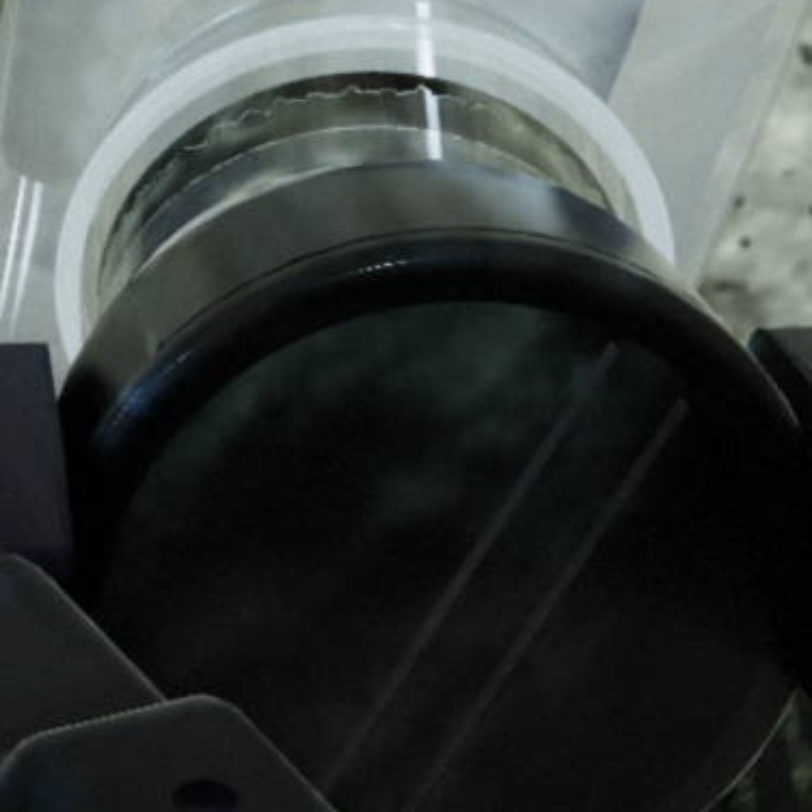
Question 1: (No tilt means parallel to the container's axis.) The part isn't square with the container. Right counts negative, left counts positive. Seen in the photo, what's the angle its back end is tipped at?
-8°
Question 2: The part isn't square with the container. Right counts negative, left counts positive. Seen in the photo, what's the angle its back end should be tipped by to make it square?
8°
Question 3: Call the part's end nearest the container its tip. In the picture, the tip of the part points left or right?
left
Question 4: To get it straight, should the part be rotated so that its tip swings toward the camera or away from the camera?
Toward the camera
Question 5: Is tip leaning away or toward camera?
away
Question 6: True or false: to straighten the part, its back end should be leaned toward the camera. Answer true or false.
false
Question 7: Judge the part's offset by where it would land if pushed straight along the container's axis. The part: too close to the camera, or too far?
Too close
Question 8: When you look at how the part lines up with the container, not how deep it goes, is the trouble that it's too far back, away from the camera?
No
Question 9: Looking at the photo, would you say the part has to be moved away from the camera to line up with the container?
Yes
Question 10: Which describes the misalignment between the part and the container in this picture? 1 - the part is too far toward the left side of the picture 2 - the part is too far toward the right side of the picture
2
